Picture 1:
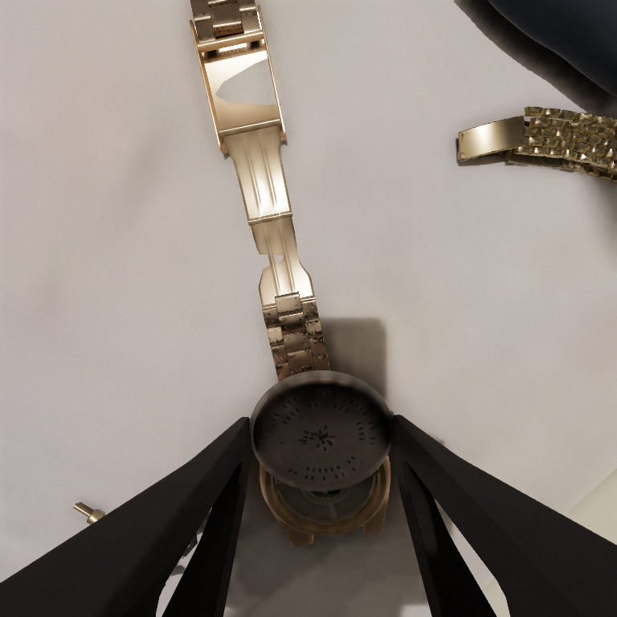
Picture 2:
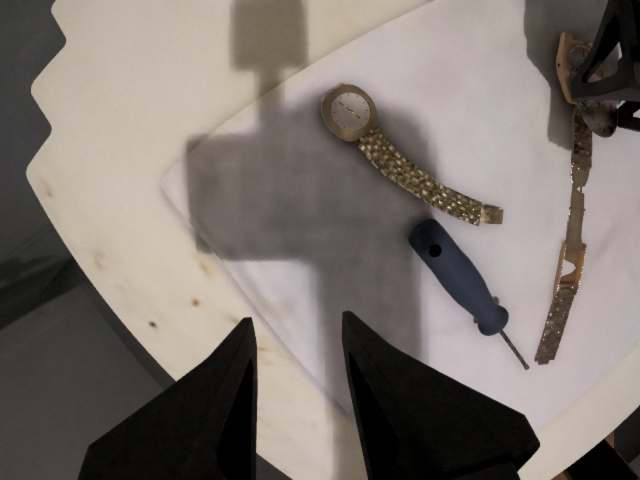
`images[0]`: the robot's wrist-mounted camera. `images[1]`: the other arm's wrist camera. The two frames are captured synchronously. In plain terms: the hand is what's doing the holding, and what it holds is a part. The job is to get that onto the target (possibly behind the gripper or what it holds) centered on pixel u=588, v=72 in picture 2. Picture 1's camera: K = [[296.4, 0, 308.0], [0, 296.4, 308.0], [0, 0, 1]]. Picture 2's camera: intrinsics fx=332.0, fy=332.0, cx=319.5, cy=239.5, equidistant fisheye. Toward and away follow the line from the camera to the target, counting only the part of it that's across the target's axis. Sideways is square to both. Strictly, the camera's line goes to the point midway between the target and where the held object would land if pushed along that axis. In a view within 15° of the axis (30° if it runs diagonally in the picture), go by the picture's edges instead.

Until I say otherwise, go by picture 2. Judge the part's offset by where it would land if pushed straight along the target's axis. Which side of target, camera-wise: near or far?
Near.
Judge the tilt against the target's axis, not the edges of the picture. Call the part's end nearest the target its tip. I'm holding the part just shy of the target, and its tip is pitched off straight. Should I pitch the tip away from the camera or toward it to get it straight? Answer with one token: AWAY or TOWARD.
AWAY
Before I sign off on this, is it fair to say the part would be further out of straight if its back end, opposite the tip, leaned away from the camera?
Yes
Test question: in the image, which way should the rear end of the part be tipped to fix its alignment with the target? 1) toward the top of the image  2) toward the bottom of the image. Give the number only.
2
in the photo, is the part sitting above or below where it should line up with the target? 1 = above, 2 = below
2
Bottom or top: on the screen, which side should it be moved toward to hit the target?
top
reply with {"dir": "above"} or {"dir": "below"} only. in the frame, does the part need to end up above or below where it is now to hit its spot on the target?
{"dir": "above"}
